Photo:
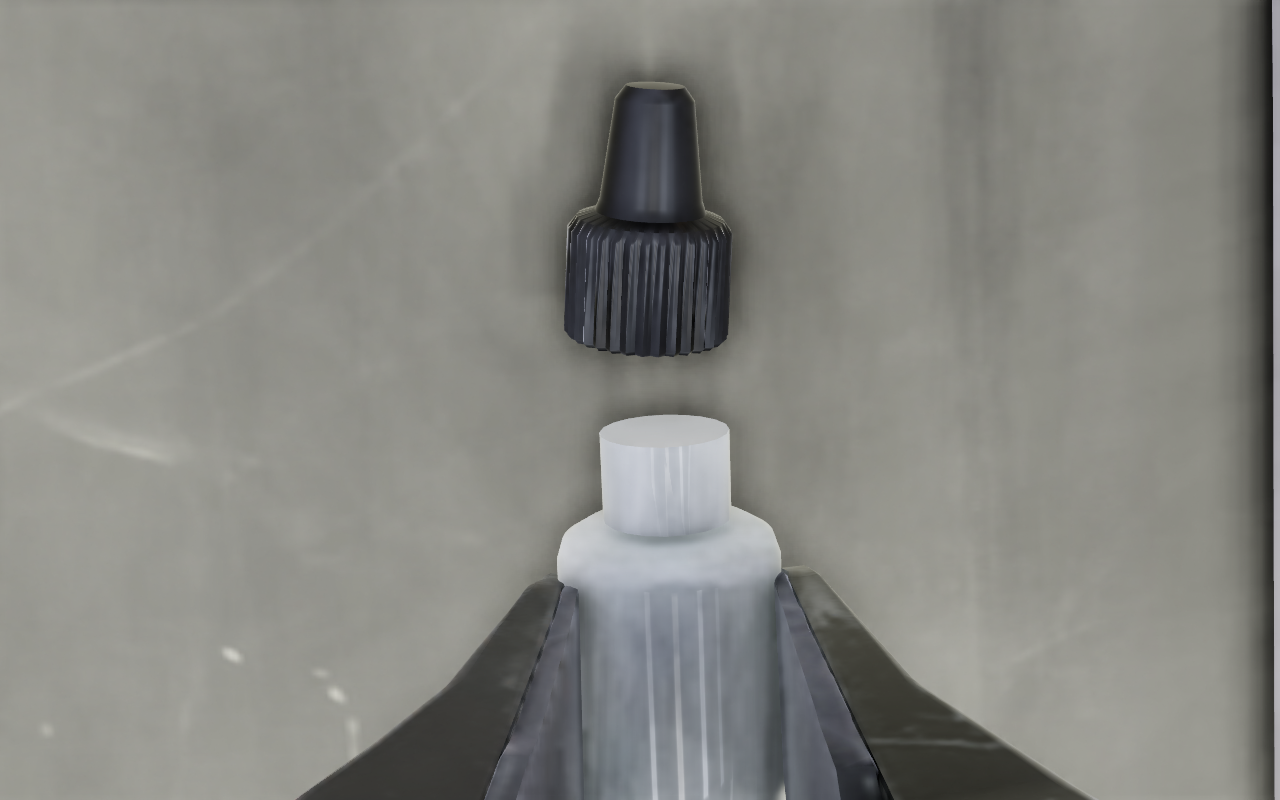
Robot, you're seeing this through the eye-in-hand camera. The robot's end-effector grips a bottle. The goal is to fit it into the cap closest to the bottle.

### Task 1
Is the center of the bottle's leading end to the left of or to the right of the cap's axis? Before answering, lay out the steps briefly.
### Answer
Leading end at (664, 430), cap at (645, 335)
Gap along the axis ≈ 6.1 mm
Pushed straight in, it lands at (667, 366)
Its miss has a component of 23.1 px to the right
Scale that way ≈ 10.74 px/mm
Offset = 23.1 / 10.74 = 2.2 mm
Answer: right
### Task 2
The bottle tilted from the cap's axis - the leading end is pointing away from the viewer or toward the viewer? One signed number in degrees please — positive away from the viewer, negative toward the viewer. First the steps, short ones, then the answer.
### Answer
Leading end at (664, 430)
30 mm back along its center line: (674, 732)
If it were straight, that would be at (650, 718)
The difference has a component of 15.1 px toward the viewer
At about 5.4 px/mm, that's 15.1 / 5.4 = 2.8 mm
Its tail end leans asin(2.8 / 30) = 5° that way, so its leading end points away from the viewer
Answer: 5
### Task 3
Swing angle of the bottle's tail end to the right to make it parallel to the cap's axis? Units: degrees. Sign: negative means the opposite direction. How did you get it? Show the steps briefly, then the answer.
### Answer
Leading end at (664, 430)
30 mm back along its center line: (674, 732)
If it were straight, that would be at (650, 718)
The difference has a component of 24.7 px to the right
At about 10.33 px/mm, that's 24.7 / 10.33 = 2.4 mm
Its tail end leans asin(2.4 / 30) = 5° that way, so its leading end points to the left
Answer: -5
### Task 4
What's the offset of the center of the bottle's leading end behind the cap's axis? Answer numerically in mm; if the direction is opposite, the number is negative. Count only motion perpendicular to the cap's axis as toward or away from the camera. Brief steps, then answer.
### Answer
Leading end at (664, 430), cap at (645, 335)
Gap along the axis ≈ 6.1 mm
Pushed straight in, it lands at (667, 366)
Its miss has a component of 30.5 px toward the viewer
Scale that way ≈ 3.15 px/mm
Offset = 30.5 / 3.15 = 9.7 mm
Answer: -9.7
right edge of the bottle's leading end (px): (729, 428)
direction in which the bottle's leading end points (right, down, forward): [-0.04, -0.97, -0.23]
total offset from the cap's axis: 9.9 mm
